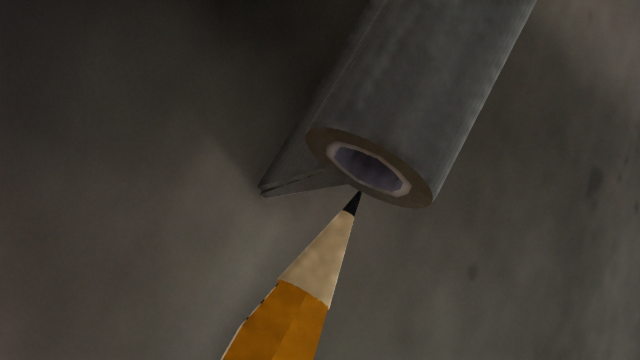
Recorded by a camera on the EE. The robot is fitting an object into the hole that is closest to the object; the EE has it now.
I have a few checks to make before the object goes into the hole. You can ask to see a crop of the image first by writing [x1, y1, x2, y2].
[180, 60, 480, 360]
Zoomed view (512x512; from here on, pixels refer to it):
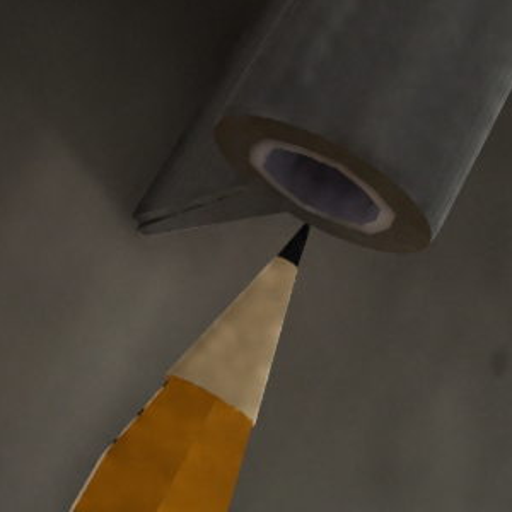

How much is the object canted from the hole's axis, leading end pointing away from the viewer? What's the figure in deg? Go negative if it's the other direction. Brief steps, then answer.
Leading end at [307, 225]
10 mm back along its center line: [219, 384]
If it were straight, that would be at [219, 384]
The difference has a component of 0.2 px away from the viewer
At about 3.15 px/mm, that's 0.2 / 3.15 = 0.1 mm
Its back end leans asin(0.1 / 10) = 1° that way, so its leading end points toward the viewer
=> -1

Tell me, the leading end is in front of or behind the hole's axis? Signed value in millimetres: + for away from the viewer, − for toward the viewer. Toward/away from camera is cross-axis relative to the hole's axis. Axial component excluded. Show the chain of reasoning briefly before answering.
Leading end at [307, 225], hole at [320, 187]
Gap along the axis ≈ 1.0 mm
Pushed straight in, it lands at [315, 210]
Its miss has a component of 22.1 px away from the viewer
Scale that way ≈ 6.19 px/mm
Offset = 22.1 / 6.19 = 3.6 mm
=> 3.6

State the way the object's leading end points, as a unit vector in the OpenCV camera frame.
[0.48, -0.83, 0.29]

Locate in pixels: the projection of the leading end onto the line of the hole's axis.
[311, 202]
